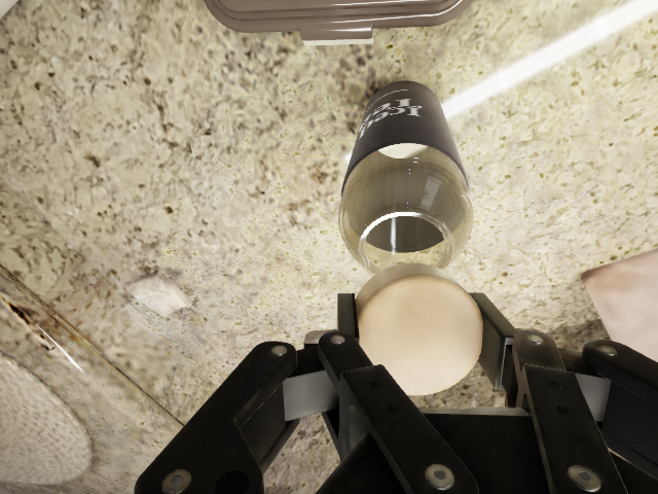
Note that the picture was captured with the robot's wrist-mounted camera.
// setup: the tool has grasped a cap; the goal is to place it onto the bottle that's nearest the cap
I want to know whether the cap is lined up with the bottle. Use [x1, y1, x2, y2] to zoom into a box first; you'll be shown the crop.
[280, 180, 510, 410]
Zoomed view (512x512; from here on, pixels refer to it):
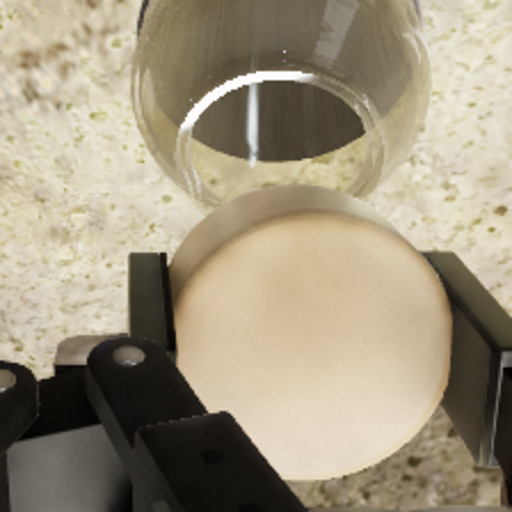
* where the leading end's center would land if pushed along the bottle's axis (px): [286, 243]
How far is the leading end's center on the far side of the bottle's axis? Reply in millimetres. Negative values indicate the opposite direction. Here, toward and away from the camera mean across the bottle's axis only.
21
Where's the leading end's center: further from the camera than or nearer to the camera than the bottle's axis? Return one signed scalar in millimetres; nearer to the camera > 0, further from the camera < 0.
-21
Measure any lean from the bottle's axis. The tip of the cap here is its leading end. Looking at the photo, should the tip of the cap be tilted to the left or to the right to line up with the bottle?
To the right.
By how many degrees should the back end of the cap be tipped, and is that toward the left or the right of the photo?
10°, toward the left.
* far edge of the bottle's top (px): [278, 243]
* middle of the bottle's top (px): [276, 161]
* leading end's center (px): [288, 305]
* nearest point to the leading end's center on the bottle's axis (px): [277, 219]
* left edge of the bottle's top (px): [173, 163]
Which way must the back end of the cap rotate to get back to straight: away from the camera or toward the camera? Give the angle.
Away from the camera, 19°
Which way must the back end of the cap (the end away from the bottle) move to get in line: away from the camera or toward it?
Away from the camera
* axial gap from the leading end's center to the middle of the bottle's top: 19 mm
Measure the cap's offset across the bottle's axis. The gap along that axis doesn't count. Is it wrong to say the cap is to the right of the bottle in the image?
No
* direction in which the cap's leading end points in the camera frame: [0.02, -0.22, 0.97]
